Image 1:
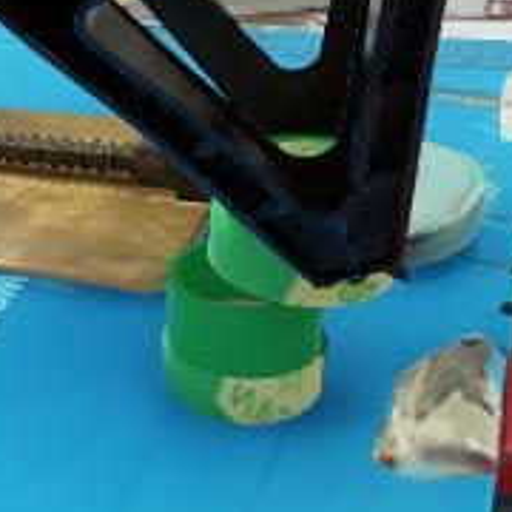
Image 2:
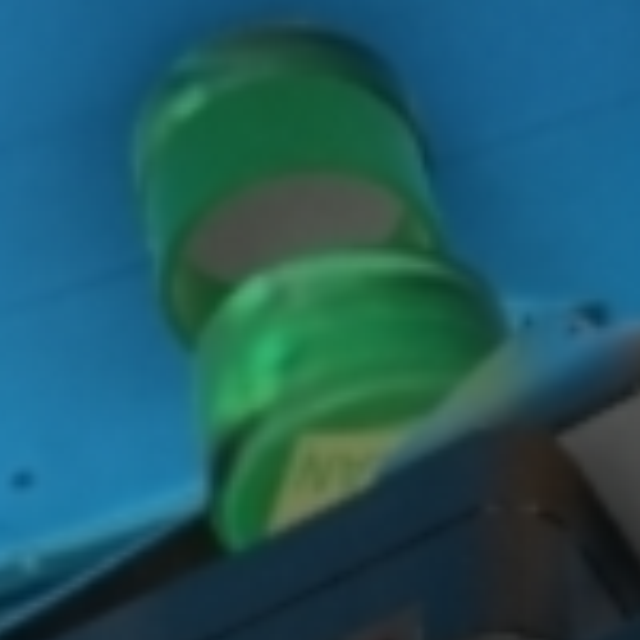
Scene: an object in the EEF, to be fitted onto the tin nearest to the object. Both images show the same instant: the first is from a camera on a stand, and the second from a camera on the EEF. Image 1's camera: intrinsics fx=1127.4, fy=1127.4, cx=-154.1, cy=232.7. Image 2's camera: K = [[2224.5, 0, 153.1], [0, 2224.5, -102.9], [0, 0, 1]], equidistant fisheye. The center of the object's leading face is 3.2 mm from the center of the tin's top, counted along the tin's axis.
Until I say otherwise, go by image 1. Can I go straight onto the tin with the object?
No. Swing the object's rear end 4° left, pivoting on its leading end. Move the object 8.9 mm left and 0.6 mm to the far side. Then slide it straight on.
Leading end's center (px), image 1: (299, 258)
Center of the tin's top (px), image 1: (244, 270)
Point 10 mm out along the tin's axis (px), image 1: (245, 220)
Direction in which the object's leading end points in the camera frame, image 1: [0.09, 0.86, 0.50]
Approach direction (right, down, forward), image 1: [0.14, 0.88, 0.45]
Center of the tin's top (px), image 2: (304, 279)
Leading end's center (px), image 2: (352, 365)
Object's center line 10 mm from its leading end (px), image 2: (370, 443)
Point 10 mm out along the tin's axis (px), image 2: (319, 350)
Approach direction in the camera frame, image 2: [-0.07, -0.47, 0.88]
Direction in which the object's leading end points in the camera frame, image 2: [-0.09, -0.53, 0.84]
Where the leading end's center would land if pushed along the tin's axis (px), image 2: (347, 342)
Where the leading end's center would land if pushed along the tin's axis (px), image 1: (299, 274)
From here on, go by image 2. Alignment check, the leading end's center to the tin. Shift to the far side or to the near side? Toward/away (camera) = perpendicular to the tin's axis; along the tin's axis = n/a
Near side
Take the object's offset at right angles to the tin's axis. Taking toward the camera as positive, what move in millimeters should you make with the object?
8.5 mm
